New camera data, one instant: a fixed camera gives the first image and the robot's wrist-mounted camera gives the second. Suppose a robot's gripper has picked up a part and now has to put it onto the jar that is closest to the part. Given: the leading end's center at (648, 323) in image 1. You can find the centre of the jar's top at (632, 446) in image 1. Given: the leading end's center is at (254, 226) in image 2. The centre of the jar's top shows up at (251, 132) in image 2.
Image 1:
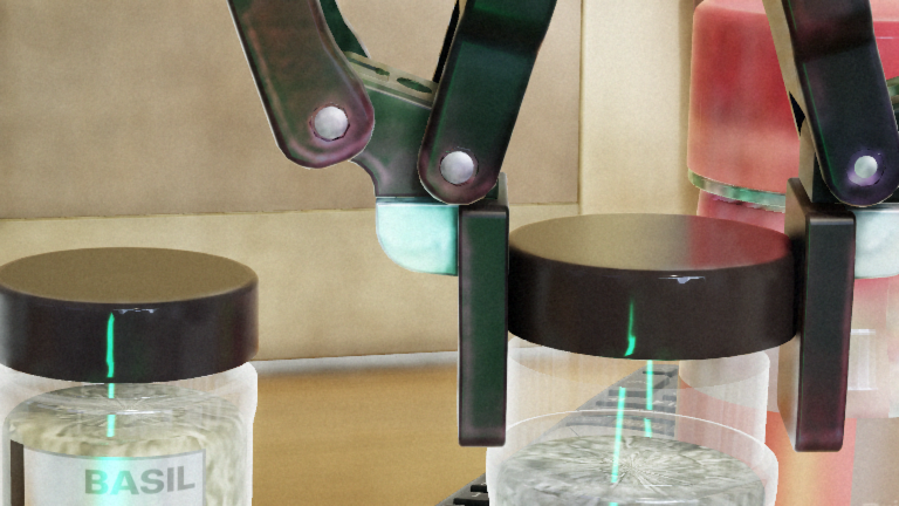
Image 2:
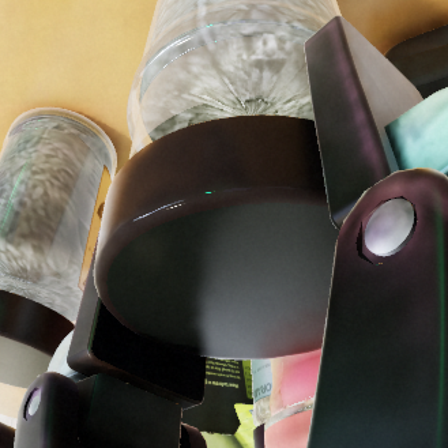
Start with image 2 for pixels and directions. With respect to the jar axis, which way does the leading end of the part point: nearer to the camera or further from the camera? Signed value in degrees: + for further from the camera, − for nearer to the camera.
1
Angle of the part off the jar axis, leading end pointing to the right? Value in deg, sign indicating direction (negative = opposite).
-1
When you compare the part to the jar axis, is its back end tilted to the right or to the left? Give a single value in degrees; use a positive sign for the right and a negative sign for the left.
1
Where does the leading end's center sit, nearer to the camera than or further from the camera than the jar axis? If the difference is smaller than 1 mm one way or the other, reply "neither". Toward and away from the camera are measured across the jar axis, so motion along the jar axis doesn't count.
further
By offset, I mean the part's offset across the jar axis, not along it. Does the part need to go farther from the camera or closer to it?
Closer to the camera, by 2.1 mm.
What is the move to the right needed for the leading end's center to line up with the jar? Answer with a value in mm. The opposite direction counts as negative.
0.4
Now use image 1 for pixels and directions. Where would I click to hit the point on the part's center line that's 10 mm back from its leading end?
(650, 258)
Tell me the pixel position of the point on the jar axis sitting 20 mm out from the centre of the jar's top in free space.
(638, 318)
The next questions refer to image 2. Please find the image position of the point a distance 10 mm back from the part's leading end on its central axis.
(259, 281)
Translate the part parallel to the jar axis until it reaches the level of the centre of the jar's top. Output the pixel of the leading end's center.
(250, 141)
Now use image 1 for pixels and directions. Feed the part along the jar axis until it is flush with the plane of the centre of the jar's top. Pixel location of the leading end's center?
(643, 443)
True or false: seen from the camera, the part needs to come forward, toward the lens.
True
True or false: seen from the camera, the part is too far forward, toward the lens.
False
